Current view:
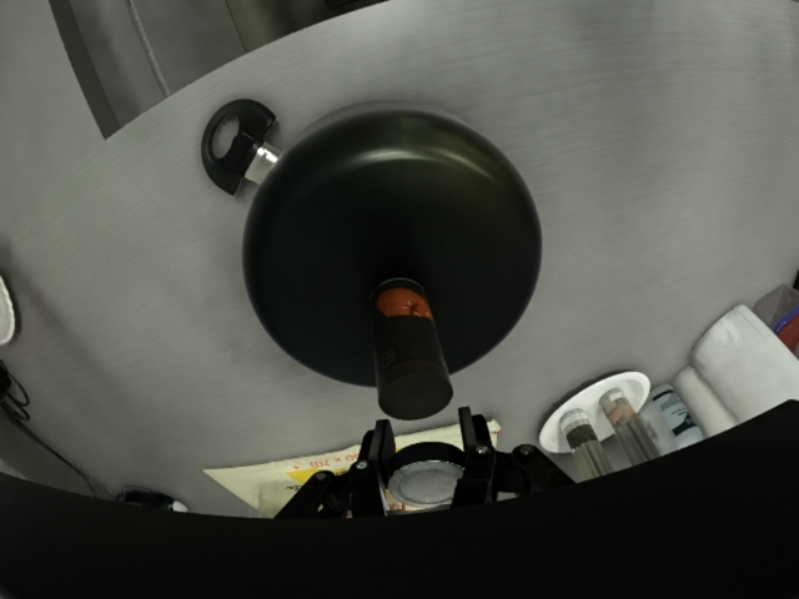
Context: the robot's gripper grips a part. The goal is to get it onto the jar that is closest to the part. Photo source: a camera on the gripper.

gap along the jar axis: 34.2 mm
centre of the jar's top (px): (416, 398)
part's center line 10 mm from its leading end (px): (429, 482)
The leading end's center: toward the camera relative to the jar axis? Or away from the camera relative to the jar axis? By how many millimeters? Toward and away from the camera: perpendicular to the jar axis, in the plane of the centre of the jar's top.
14.2 mm away
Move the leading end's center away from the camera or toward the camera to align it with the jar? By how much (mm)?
14.2 mm toward
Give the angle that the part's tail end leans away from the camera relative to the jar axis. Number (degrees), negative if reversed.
-10
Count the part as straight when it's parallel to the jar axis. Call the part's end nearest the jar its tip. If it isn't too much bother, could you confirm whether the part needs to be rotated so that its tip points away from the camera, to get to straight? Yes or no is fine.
No
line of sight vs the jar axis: 52°
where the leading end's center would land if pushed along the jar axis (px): (418, 414)
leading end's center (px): (428, 466)
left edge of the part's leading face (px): (388, 470)
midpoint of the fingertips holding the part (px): (426, 425)
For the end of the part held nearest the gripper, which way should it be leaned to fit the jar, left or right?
right
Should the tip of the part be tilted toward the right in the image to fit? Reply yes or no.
no
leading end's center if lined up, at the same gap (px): (426, 453)
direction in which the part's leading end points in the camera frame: [0.01, -0.46, 0.89]
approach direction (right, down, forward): [-0.12, -0.59, 0.80]
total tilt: 11°
